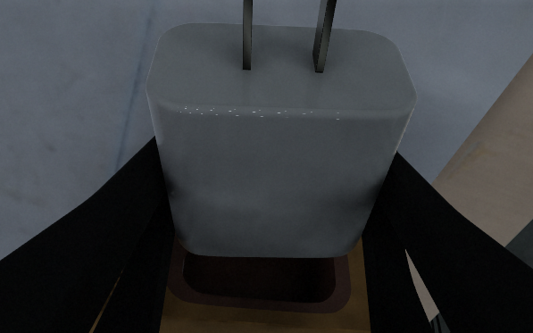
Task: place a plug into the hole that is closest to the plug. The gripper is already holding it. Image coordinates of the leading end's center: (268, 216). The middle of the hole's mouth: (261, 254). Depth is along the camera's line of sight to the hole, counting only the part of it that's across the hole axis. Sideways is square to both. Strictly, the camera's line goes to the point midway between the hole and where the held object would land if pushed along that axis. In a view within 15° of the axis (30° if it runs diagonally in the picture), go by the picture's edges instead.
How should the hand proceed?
Swing the plug's back end 10° to the right, pivoting on its leading end. Shift the plug 0.28 cm to the right and 0.28 cm further from the camera. Then slide it straight in.

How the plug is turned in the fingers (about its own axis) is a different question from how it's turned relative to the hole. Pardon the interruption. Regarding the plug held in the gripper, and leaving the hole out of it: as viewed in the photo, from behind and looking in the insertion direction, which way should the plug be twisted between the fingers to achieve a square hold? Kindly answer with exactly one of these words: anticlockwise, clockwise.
clockwise

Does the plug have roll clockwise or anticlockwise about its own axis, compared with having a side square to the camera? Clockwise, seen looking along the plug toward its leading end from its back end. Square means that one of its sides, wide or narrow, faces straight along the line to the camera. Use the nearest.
anticlockwise
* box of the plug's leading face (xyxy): [179, 177, 356, 260]
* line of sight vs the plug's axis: 36°
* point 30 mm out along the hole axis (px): (283, 207)
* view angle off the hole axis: 27°
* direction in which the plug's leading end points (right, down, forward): [-0.06, 0.65, 0.76]

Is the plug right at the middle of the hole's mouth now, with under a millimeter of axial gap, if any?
no
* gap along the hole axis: 2.73 cm
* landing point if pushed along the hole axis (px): (250, 258)
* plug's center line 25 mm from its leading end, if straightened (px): (290, 160)
